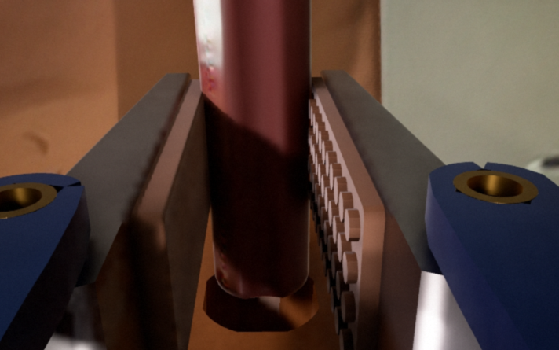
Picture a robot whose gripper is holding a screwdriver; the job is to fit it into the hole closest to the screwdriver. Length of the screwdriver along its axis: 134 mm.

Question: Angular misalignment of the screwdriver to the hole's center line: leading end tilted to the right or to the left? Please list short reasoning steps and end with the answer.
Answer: Leading end at (263, 276)
50 mm back along its center line: (254, 7)
If it were straight, that would be at (274, 8)
The difference has a component of 19.8 px to the left
At about 6.26 px/mm, that's 19.8 / 6.26 = 3.2 mm
Its rear end leans asin(3.2 / 50) = 4° that way, so its leading end points to the right
Answer: right

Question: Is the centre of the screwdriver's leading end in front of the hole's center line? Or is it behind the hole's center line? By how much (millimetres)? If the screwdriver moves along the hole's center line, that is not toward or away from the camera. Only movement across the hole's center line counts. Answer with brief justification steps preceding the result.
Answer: Leading end at (263, 276), hole at (261, 294)
Gap along the axis ≈ 0.7 mm
Pushed straight in, it lands at (263, 279)
Its miss has a component of 15.6 px away from the viewer
Scale that way ≈ 2.91 px/mm
Offset = 15.6 / 2.91 = 5.4 mm
Answer: behind, 5.4 mm

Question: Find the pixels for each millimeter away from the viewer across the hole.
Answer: 3.0

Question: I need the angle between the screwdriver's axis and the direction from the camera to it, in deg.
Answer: 58 degrees

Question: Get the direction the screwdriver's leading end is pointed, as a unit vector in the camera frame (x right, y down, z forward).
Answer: [0.01, 0.92, 0.40]
